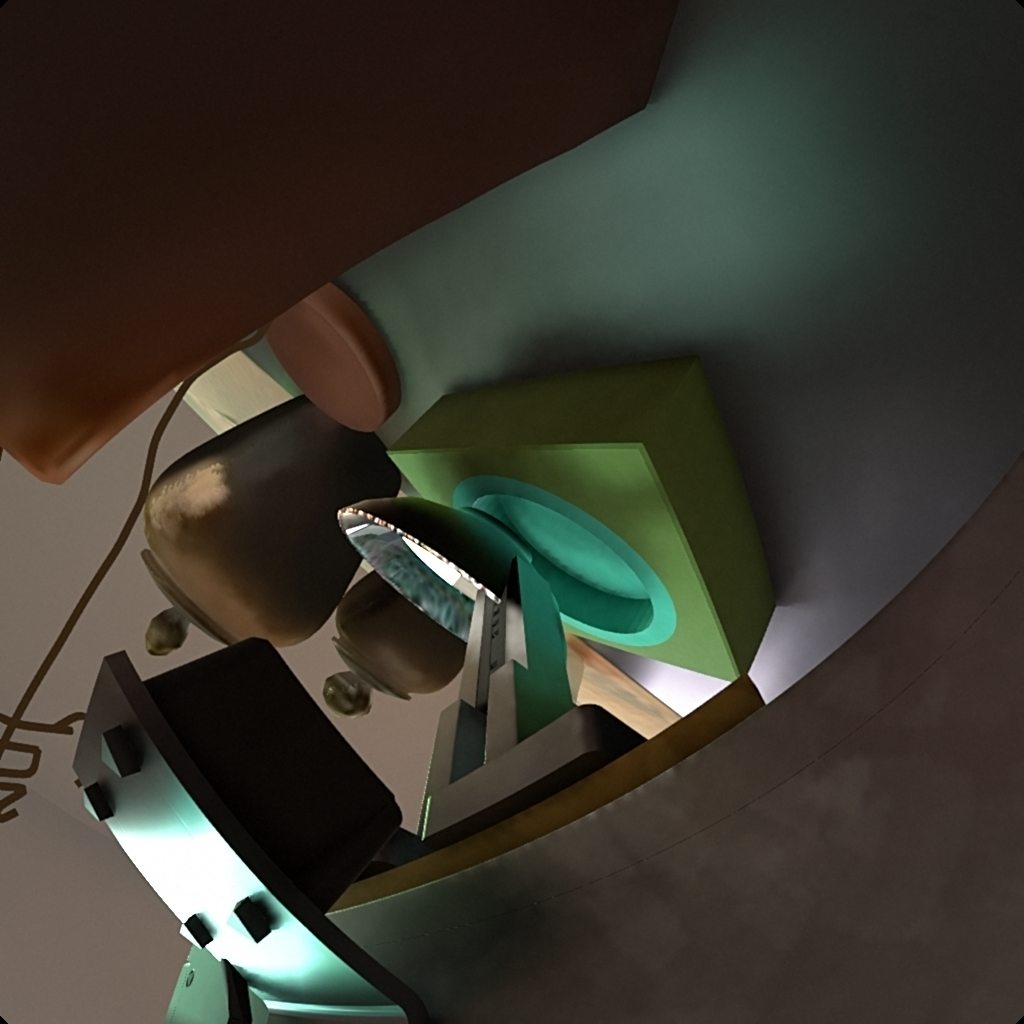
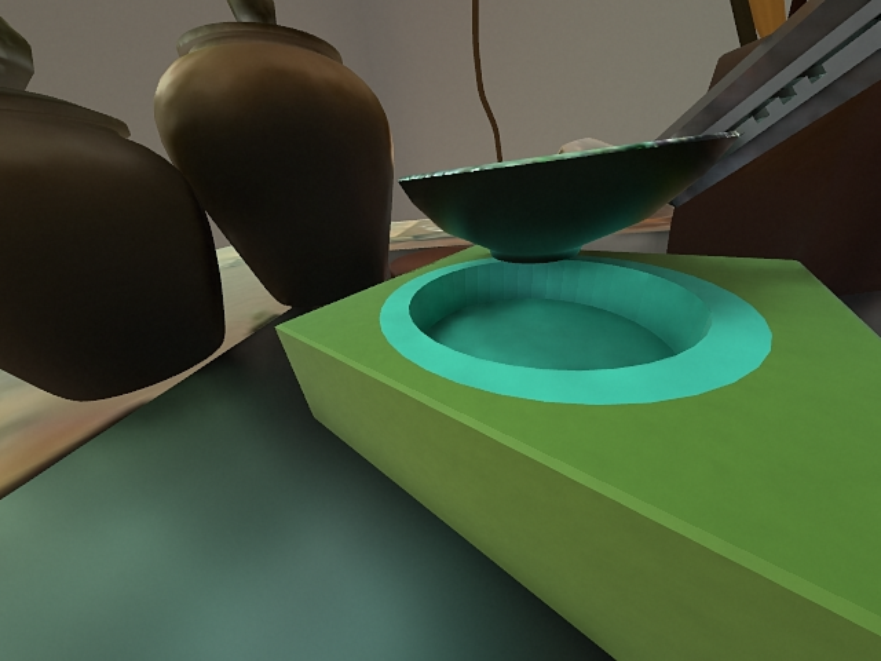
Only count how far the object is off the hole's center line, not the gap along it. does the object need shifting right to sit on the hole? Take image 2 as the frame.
yes
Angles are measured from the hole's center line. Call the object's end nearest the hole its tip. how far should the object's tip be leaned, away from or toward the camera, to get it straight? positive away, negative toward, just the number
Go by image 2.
-2°
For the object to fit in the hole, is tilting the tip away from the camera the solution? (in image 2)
No
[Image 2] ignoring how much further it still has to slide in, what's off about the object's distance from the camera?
it's too far
